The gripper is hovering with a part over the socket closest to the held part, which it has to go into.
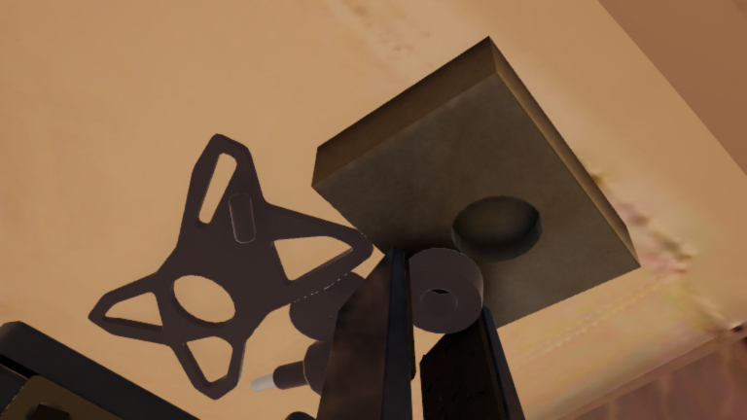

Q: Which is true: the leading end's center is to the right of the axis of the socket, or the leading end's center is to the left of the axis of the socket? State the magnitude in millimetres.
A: 16.2 mm left
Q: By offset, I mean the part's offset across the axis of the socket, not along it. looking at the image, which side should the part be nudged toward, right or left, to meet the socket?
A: right
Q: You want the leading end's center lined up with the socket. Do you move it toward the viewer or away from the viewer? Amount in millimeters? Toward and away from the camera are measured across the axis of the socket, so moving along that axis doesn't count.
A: 13.6 mm toward
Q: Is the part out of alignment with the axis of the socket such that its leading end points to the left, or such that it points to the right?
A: Right
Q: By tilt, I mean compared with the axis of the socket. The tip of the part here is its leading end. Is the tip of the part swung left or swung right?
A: It's swung right.
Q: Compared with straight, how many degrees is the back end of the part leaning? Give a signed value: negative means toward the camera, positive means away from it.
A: -8°
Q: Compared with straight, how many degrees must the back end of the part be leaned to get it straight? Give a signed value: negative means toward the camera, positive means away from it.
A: +8°
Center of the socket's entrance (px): (496, 230)
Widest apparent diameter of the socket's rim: 92 px
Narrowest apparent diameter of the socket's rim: 65 px
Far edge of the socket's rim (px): (498, 261)
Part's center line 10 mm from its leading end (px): (438, 303)
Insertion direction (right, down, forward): [0.03, -0.66, 0.75]
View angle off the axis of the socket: 44 degrees
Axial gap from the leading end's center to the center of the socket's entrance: 3.4 mm
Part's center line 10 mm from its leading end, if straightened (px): (443, 307)
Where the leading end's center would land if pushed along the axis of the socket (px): (441, 270)
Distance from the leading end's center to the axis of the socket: 21.1 mm
